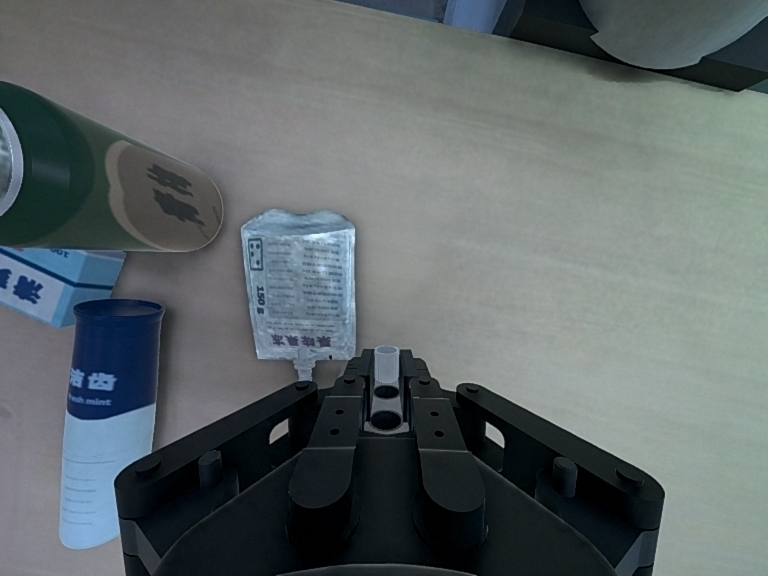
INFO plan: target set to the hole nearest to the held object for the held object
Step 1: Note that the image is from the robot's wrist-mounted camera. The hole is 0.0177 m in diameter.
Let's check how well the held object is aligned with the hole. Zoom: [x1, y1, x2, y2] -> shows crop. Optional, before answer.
[320, 300, 460, 440]
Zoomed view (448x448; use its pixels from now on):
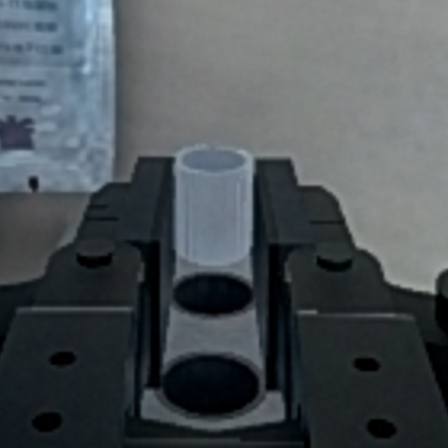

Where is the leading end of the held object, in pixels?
(212, 251)

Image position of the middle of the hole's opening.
(210, 383)

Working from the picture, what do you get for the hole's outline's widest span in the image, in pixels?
100 px

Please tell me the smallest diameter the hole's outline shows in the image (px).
60 px

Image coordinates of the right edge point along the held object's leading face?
(251, 251)

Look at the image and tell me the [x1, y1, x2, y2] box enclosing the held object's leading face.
[173, 234, 251, 269]

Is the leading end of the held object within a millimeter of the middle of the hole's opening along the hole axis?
No

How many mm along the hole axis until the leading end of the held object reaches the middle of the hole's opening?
23 mm

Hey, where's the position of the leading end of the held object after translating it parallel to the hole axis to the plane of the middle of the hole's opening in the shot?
(211, 371)

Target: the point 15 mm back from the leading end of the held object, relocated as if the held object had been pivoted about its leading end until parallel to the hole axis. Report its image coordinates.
(213, 170)

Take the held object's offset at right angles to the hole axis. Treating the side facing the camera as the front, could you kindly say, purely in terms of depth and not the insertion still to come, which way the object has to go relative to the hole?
Toward the front

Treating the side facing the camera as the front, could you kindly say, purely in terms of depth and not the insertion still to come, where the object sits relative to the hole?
Behind it
